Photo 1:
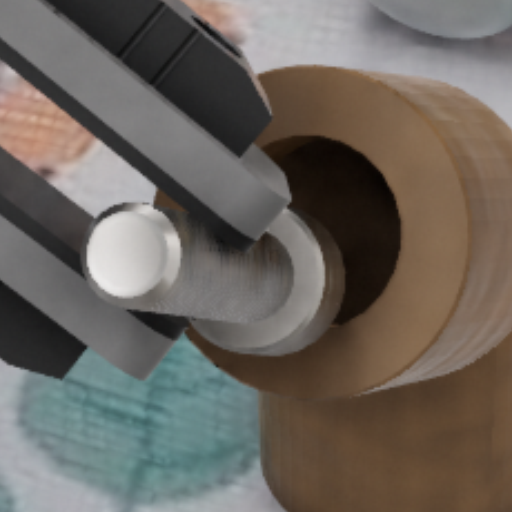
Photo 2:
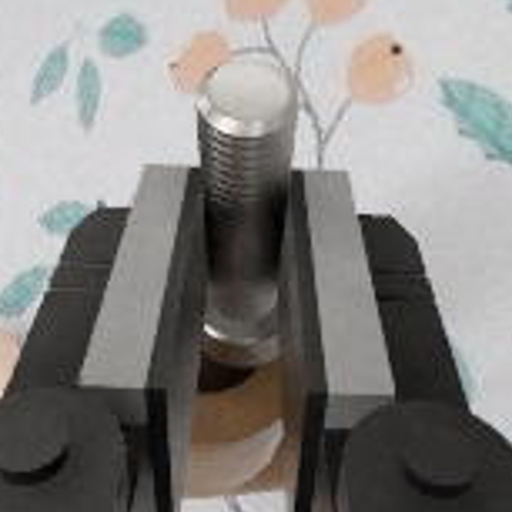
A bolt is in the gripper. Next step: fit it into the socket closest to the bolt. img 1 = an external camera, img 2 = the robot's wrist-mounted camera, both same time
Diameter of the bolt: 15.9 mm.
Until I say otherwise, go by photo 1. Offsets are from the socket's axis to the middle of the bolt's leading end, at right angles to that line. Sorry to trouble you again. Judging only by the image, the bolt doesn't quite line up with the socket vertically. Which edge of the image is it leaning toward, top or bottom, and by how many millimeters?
Bottom, 5 mm
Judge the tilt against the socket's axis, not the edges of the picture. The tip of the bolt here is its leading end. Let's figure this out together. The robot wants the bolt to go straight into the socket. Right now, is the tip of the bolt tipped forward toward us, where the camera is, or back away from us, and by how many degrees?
Back away from us, 3.1 degrees.
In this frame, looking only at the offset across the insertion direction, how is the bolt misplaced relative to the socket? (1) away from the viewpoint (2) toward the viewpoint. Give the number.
1
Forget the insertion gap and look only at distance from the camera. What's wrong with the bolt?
Too far from the camera.
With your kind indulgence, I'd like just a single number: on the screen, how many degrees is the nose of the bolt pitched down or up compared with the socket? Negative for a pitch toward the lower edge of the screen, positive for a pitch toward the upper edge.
-4.3°
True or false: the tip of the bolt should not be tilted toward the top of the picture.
False
